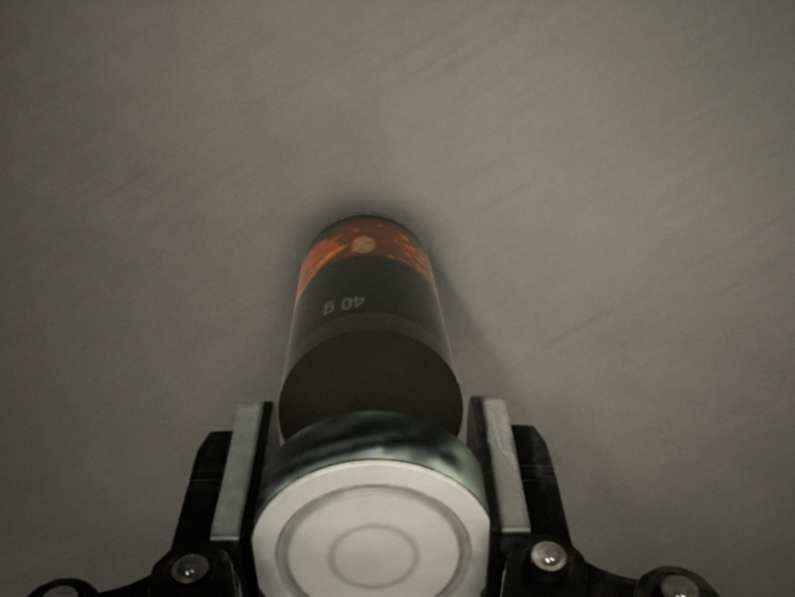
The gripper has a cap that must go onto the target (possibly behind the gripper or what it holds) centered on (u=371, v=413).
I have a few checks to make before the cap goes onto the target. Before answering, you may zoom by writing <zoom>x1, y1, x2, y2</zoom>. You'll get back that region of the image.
<zoom>90, 107, 580, 597</zoom>
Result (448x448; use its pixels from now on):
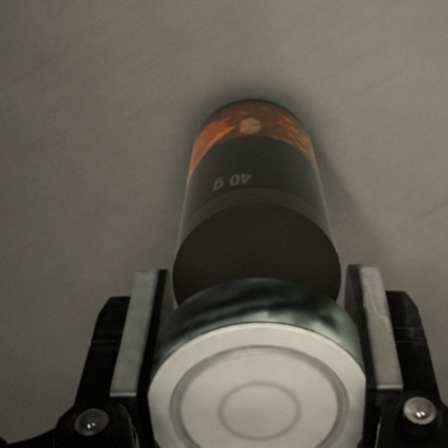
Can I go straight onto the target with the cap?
No. Tilt the cap's rear end 8° nearer to the camera, pivoting on its leading end. Move the cap 3.5 mm further from the camera. Then push it straight on.
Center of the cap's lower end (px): [258, 361]
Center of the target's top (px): [257, 280]
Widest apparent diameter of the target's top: 169 px
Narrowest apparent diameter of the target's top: 147 px
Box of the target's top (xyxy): [172, 203, 340, 351]
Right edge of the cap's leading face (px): [363, 358]
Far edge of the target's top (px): [259, 352]
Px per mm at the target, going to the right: 4.2
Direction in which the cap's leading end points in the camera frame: [-0.03, -0.51, 0.86]
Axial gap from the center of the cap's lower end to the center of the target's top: 37.3 mm
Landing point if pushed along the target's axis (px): [256, 267]
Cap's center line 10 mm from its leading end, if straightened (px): [259, 394]
